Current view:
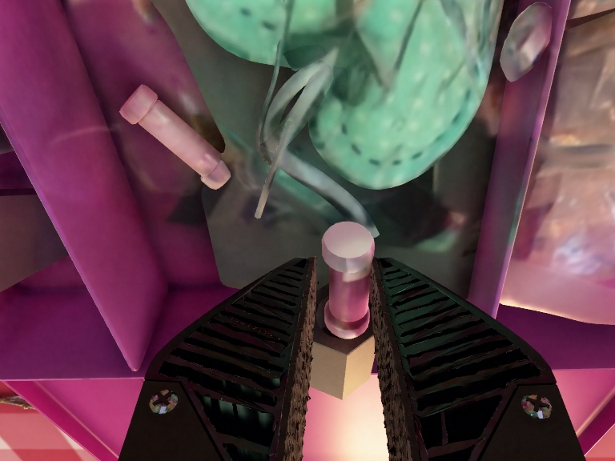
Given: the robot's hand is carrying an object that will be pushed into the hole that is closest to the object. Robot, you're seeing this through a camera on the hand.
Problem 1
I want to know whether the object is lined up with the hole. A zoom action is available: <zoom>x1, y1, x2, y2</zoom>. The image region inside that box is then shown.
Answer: <zoom>250, 230, 440, 420</zoom>
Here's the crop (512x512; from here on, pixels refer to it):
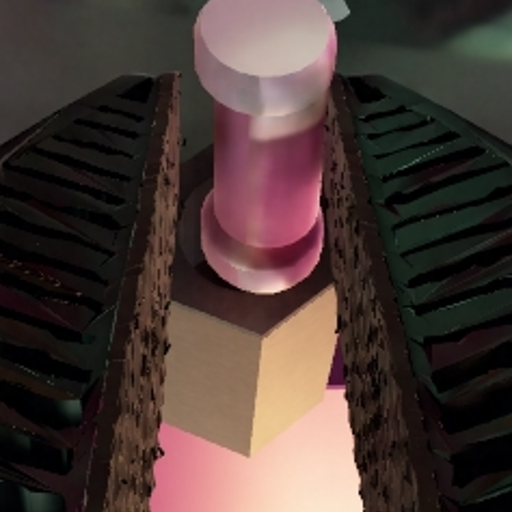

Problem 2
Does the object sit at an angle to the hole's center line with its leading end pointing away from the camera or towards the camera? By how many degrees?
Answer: 6° towards

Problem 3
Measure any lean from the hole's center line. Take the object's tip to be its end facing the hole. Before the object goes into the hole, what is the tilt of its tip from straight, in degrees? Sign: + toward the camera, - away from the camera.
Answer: +6°

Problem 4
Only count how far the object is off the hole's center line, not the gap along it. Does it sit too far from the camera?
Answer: No.

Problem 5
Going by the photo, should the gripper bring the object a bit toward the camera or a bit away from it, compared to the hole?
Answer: A bit away from the camera, 2 mm.

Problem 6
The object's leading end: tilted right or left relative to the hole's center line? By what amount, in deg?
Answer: 0°
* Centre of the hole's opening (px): [244, 229]
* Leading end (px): [260, 245]
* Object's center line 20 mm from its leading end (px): [272, 134]
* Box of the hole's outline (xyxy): [178, 171, 309, 291]
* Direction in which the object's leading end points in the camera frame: [0.00, 0.65, 0.76]
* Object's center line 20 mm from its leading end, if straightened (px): [269, 154]
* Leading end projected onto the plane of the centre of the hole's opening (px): [260, 250]
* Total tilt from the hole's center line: 6°
